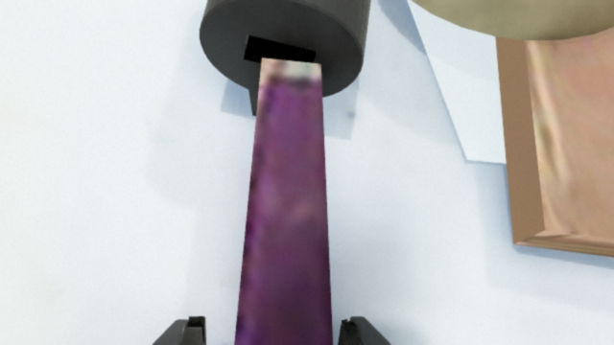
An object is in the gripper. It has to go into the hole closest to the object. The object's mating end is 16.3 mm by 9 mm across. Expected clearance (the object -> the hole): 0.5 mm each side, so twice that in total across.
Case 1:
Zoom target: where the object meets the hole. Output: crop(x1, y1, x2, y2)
crop(100, 0, 440, 340)
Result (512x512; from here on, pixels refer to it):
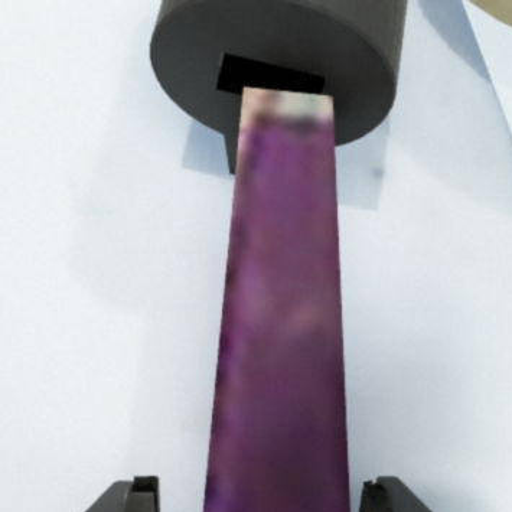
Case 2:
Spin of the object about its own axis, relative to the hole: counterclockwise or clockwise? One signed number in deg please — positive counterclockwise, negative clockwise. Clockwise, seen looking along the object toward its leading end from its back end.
6.9
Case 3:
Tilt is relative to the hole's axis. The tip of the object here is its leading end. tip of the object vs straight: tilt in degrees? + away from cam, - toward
+1.8°
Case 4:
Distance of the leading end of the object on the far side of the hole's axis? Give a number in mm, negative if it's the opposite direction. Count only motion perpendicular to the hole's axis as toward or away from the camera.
1.8
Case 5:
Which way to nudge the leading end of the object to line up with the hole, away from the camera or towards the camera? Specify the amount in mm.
Towards, 1.8 mm
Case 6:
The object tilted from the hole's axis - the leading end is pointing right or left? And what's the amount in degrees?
Left, 7.5°
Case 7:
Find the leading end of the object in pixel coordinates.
(287, 106)
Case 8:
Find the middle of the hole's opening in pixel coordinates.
(271, 84)
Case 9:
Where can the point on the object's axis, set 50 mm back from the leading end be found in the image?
(277, 420)
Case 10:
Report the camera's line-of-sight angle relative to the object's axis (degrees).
54.6°
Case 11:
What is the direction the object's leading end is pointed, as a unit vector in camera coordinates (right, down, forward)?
[0.01, -0.91, 0.41]
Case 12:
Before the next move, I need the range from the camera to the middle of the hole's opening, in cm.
12.4 cm
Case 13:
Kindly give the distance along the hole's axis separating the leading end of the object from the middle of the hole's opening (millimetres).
2.3 mm
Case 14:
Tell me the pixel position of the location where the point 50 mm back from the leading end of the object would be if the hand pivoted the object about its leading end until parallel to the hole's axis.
(227, 417)
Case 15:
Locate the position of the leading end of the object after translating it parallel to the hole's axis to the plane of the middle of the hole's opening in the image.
(289, 94)
